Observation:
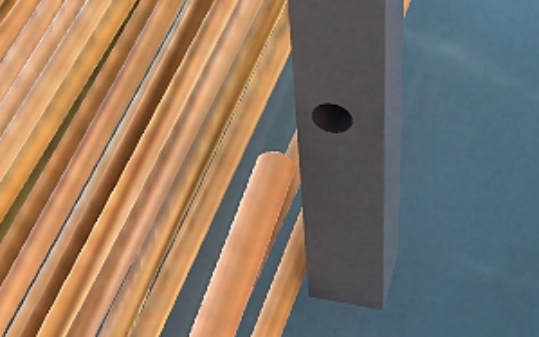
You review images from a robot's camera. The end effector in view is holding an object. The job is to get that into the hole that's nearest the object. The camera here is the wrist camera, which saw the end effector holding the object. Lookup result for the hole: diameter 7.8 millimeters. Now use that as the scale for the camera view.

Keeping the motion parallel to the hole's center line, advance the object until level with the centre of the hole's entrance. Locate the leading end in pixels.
[293, 114]
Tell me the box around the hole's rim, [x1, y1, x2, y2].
[311, 103, 352, 132]
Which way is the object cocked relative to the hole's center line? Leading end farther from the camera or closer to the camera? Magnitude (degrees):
0 degrees
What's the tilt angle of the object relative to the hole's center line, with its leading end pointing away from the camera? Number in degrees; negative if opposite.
0
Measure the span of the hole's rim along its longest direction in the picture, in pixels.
42
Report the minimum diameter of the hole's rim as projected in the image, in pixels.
29
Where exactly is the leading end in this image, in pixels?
[276, 163]
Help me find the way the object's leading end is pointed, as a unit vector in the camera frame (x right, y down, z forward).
[0.38, -0.71, 0.59]
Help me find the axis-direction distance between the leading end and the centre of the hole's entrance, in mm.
13
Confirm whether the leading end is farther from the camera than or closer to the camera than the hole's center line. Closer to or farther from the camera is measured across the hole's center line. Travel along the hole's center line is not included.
Farther
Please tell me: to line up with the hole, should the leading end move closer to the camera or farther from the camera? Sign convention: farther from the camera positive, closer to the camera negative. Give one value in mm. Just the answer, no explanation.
-2
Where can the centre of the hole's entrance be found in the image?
[332, 118]
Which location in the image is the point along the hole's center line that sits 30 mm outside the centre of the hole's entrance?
[293, 236]
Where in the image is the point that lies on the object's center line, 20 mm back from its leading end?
[246, 243]
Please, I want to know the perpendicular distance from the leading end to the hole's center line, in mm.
7
